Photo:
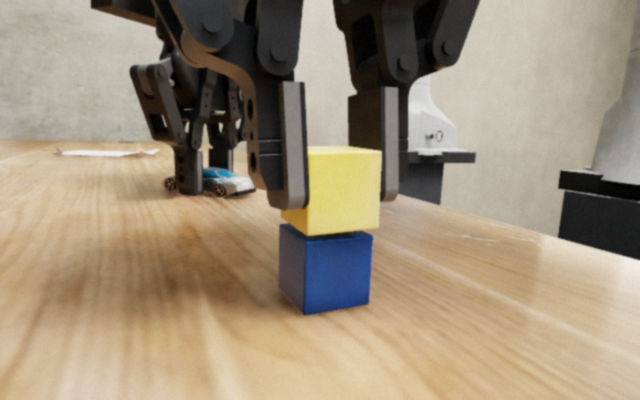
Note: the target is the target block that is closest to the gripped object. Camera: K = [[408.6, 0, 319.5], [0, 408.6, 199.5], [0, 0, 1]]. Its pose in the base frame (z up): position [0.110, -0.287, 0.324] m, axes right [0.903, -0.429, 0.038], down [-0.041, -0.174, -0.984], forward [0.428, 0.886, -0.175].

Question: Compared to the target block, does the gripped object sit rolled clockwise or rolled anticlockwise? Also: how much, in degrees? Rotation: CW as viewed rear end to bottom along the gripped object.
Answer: Clockwise, 1°
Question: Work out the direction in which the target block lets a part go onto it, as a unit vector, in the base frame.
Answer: [0.00, 0.00, -1.00]
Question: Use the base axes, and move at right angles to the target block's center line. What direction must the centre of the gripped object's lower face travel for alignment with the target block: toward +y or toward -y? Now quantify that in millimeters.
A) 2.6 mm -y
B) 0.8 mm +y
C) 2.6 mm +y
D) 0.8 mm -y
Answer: C
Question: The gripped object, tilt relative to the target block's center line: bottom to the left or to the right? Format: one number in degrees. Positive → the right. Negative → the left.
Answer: +1
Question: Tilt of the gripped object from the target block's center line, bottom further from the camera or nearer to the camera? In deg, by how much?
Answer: Further, 1°
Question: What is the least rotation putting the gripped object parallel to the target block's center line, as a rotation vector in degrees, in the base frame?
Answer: [-1, 2, 0]
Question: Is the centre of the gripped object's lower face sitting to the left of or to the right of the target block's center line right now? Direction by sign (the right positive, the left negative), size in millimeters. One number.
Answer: +0.9
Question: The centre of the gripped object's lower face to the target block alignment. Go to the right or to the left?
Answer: Left
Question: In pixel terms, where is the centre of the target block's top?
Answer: (324, 229)
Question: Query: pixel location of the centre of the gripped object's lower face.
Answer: (327, 223)
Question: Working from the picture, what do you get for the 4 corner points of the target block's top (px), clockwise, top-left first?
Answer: (278, 223), (339, 219), (374, 235), (305, 241)
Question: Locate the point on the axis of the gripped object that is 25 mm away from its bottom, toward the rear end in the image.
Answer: (328, 150)
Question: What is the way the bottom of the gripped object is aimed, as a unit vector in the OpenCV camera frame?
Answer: [-0.02, 0.98, 0.20]
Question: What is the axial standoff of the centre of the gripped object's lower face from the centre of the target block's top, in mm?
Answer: 2.8 mm
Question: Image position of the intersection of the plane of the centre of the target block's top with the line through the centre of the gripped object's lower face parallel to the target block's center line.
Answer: (327, 230)
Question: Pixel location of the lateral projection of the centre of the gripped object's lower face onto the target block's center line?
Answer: (324, 221)
